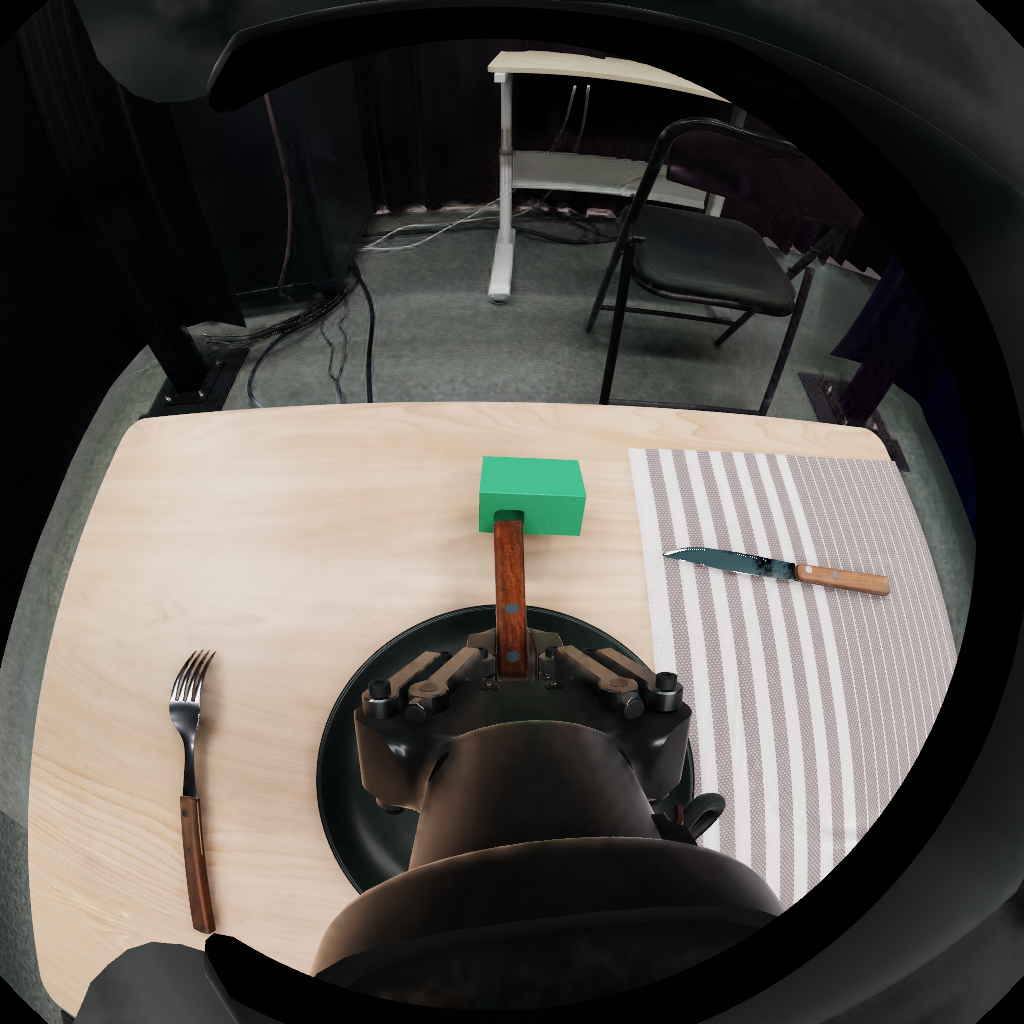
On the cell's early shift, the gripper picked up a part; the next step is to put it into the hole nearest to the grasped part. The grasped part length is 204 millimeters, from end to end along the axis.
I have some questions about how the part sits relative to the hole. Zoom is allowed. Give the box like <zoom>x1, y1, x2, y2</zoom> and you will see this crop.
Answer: <zoom>410, 480, 560, 630</zoom>
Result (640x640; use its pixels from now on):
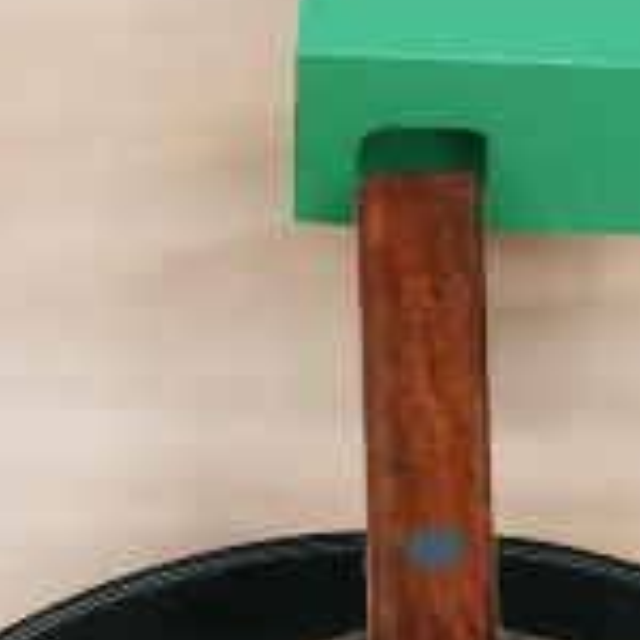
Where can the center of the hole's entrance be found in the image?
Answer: [422, 162]
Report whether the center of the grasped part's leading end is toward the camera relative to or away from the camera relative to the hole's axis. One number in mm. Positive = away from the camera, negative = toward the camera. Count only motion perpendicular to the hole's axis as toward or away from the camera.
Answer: 3.4
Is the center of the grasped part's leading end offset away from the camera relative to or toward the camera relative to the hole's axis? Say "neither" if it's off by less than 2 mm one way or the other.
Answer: away
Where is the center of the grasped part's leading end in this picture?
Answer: [419, 194]
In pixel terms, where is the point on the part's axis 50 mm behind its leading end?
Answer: [428, 495]
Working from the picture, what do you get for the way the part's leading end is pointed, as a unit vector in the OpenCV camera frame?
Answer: [-0.03, -0.70, 0.72]
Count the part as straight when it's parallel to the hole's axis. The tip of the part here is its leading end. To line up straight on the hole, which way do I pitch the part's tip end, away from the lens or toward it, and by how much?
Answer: Away from the lens, 8°
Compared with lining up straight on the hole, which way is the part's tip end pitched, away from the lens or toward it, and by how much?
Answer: Toward the lens, 8°
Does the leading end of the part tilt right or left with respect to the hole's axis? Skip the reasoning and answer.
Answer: left
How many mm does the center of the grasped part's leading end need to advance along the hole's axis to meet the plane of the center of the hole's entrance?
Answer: 2.7 mm
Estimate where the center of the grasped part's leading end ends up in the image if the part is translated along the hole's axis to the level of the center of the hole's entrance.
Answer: [419, 182]
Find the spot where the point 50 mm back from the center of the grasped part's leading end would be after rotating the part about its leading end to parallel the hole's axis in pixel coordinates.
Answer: [416, 456]
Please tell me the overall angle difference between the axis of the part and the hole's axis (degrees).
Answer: 8°
